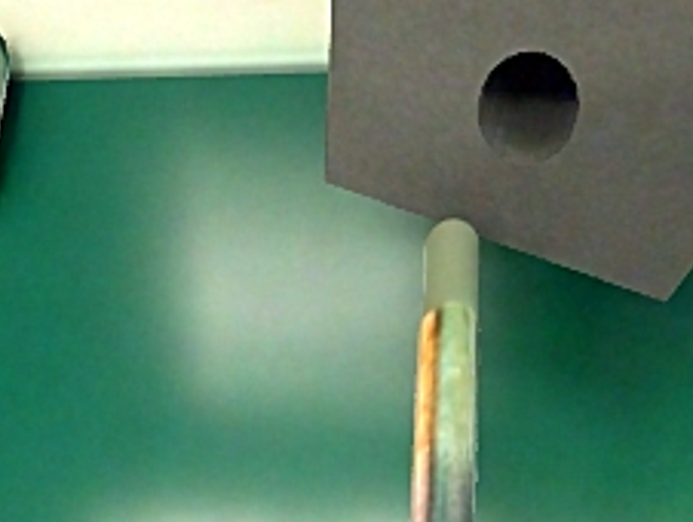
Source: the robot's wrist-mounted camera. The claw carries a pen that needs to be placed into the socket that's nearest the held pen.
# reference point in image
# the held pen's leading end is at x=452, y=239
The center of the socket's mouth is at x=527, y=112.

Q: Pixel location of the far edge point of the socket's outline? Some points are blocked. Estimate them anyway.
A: x=510, y=163
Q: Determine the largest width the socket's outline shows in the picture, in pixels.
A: 114 px
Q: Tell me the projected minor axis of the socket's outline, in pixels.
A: 101 px
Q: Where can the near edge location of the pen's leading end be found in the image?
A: x=458, y=215
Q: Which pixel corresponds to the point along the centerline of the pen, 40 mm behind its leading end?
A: x=444, y=445
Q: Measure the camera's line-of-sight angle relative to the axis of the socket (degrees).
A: 36.4 degrees
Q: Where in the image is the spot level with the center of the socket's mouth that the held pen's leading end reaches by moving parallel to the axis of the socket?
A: x=461, y=207
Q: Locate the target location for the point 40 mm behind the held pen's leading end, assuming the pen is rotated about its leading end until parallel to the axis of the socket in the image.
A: x=394, y=435
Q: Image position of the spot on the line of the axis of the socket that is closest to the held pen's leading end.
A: x=516, y=149
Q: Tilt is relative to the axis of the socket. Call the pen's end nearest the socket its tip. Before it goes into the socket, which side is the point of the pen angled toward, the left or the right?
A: It's angled toward the left.
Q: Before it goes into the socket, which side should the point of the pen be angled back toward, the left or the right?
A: It should be angled back toward the right.
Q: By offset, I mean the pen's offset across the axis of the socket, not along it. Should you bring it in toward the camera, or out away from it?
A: In toward the camera
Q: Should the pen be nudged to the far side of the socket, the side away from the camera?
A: No
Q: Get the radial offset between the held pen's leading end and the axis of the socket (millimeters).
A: 19 mm
